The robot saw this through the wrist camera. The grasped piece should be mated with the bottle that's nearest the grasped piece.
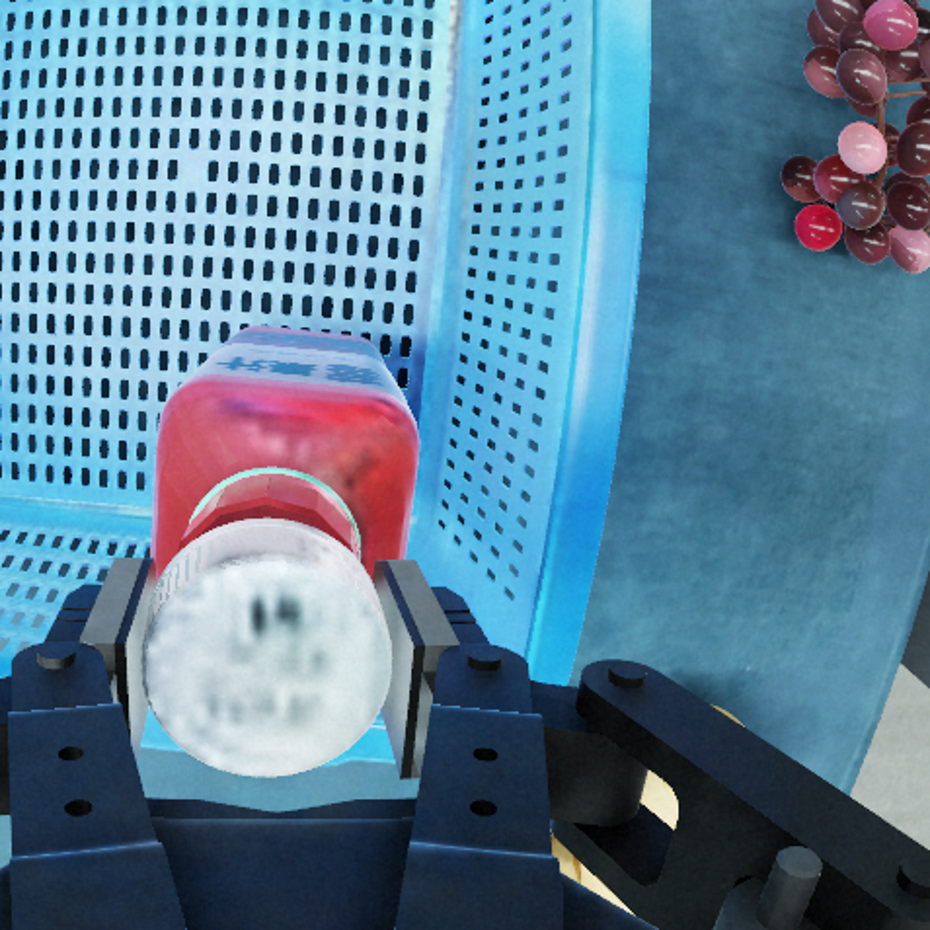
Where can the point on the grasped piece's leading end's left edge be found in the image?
(148, 612)
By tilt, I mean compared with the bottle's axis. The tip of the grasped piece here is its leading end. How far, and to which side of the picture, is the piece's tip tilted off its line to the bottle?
6° to the left
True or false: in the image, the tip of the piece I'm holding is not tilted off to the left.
False
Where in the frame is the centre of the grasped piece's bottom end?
(264, 630)
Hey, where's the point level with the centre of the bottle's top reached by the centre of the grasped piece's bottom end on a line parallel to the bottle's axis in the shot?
(267, 612)
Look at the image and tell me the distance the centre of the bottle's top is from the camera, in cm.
15.7 cm
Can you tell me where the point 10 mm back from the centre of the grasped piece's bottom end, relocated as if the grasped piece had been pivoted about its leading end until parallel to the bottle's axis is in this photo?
(259, 656)
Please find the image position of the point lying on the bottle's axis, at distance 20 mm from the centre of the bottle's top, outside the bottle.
(255, 638)
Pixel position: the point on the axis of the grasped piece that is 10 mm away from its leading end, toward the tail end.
(266, 656)
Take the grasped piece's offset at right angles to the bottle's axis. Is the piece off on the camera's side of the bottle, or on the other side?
the other side
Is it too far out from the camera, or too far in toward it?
Too far out from the camera, 4.1 mm.
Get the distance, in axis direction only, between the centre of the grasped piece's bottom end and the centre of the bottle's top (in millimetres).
7.7 mm
